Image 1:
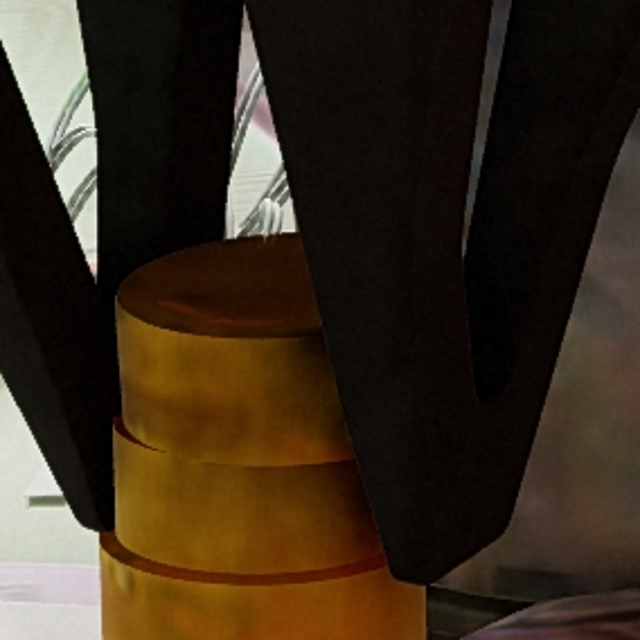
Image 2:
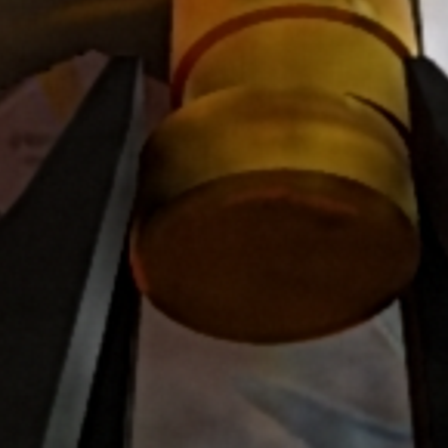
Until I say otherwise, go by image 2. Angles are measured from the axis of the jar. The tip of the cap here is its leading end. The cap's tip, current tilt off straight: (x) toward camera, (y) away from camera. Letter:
y

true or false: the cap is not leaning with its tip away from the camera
false

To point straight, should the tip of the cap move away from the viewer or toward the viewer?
toward

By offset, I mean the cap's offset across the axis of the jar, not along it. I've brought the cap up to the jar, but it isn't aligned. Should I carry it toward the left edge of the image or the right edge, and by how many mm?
The right edge, 3 mm

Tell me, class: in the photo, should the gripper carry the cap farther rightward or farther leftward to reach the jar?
It should carry it farther rightward.
